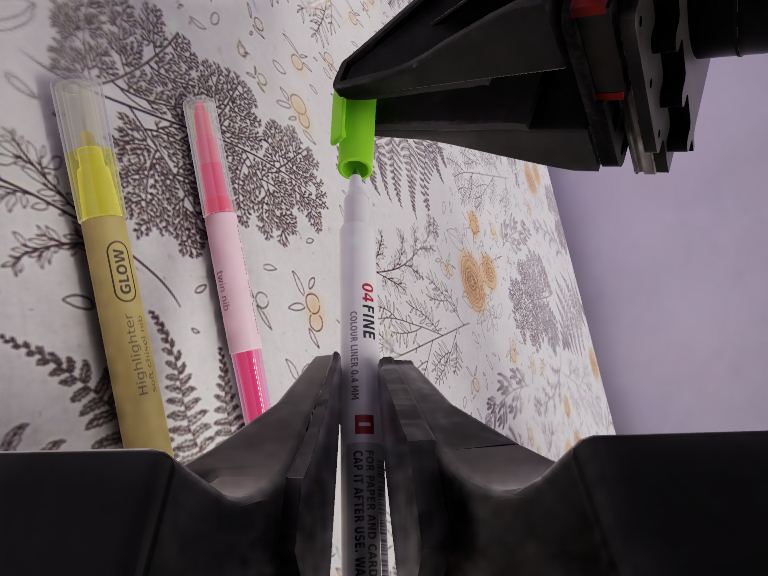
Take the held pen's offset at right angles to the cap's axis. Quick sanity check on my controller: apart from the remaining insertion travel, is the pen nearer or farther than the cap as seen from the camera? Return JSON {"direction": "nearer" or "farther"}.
{"direction": "nearer"}

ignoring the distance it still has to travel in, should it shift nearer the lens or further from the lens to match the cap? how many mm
further from the lens, 4.3 mm

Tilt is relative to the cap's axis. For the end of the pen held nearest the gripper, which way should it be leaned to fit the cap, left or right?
left

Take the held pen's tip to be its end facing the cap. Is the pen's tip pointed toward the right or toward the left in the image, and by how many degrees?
Toward the left, 3.8°
